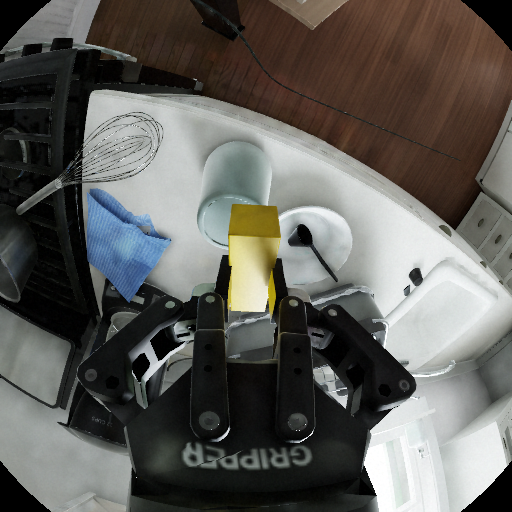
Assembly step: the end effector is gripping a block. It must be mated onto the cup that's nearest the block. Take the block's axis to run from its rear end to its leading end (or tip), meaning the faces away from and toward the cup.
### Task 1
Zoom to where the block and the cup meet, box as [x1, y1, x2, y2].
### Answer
[160, 150, 370, 360]
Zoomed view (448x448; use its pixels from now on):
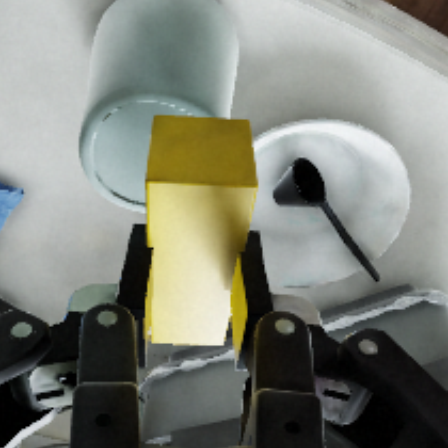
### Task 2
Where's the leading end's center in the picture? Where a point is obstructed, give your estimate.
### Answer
[193, 215]
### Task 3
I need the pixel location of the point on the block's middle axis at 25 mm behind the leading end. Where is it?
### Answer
[192, 277]
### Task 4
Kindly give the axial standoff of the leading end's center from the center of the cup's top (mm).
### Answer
32.3 mm
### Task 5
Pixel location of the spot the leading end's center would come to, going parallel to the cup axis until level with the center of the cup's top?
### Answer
[193, 164]
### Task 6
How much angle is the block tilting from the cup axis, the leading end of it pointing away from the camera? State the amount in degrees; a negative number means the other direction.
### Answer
-10
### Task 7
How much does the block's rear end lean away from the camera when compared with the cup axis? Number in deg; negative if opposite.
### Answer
+10
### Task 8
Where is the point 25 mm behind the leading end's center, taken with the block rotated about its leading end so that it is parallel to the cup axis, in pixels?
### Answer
[193, 268]
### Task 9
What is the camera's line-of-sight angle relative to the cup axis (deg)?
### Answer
31°
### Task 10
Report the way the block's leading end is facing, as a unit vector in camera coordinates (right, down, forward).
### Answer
[-0.01, -0.75, 0.66]
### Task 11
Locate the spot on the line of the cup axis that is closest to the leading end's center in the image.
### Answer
[144, 206]
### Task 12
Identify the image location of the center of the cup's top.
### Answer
[151, 155]
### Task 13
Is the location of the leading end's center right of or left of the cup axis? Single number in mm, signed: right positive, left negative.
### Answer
+16.3
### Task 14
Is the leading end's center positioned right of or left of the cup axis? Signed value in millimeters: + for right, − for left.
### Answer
+16.3
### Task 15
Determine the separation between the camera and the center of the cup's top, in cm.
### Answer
18.5 cm
